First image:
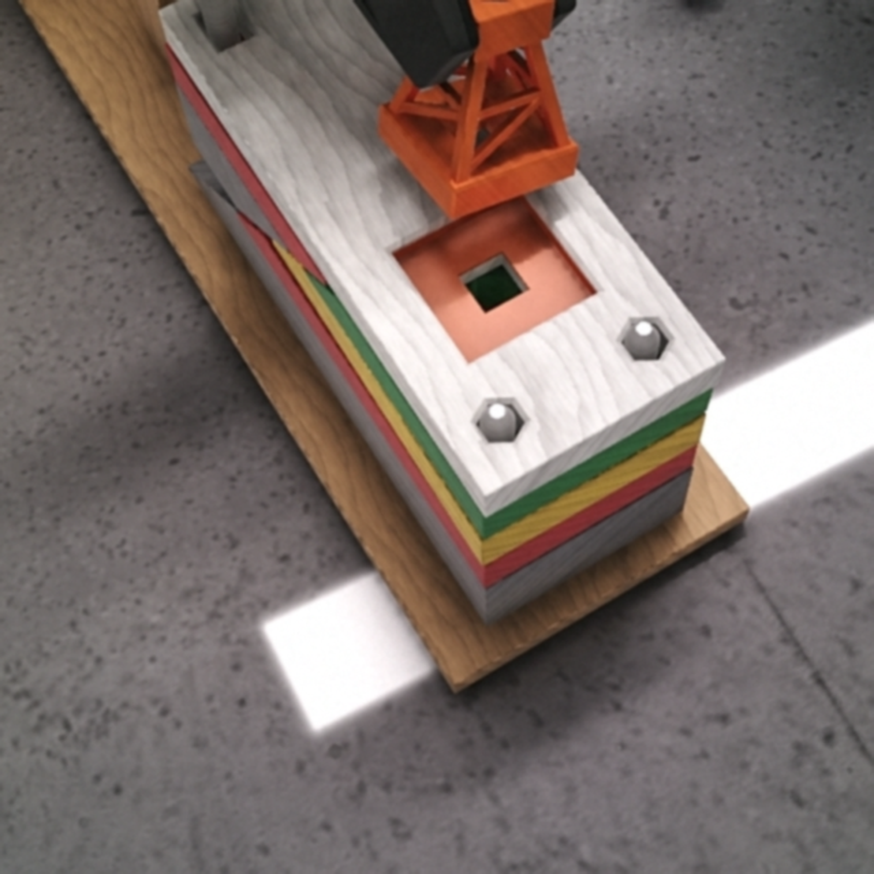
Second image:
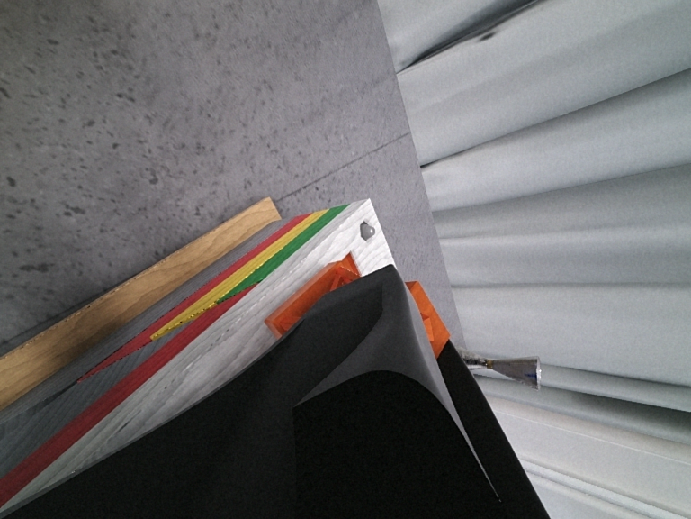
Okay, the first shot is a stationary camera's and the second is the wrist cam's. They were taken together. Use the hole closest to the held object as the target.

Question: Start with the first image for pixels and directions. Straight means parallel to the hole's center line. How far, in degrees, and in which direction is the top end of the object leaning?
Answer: 6° to the right
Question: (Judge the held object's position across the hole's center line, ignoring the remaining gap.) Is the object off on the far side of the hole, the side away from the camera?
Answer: Yes
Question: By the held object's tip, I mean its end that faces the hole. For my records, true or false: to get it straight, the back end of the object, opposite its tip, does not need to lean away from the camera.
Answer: True
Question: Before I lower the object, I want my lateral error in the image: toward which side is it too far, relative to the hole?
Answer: The left.
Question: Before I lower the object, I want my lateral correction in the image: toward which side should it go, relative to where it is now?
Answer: The right.
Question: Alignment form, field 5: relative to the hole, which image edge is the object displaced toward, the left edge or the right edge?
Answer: Left edge
